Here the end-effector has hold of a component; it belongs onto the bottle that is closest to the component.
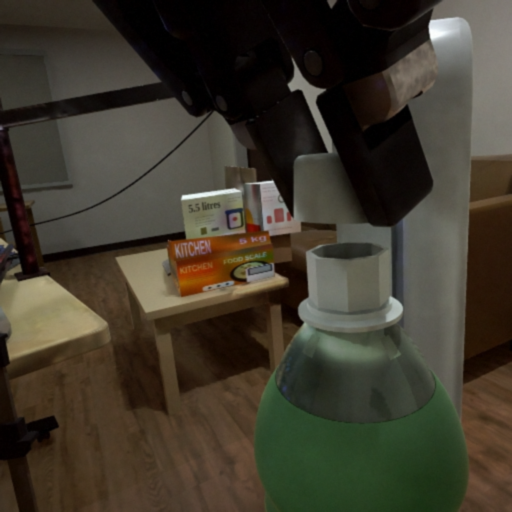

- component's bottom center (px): [342, 218]
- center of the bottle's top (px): [346, 249]
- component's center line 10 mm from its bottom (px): [343, 185]
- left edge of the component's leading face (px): [294, 218]
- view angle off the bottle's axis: 76.2°
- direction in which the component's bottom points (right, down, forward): [0.02, 0.98, 0.19]
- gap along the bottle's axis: 9.1 mm
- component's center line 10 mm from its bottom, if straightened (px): [341, 186]
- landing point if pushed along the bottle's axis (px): [343, 247]

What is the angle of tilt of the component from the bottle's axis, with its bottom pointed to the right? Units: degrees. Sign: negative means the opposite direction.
-3.0

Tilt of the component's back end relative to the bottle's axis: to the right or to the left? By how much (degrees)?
right, 3.0°

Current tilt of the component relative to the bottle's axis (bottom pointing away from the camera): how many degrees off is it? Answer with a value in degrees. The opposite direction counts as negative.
-3.9

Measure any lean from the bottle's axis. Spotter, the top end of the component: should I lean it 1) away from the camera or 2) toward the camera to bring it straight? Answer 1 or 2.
2

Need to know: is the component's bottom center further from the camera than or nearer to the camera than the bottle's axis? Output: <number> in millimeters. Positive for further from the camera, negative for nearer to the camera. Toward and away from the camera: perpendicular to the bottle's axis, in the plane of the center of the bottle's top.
3.7

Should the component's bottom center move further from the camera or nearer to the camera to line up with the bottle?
nearer
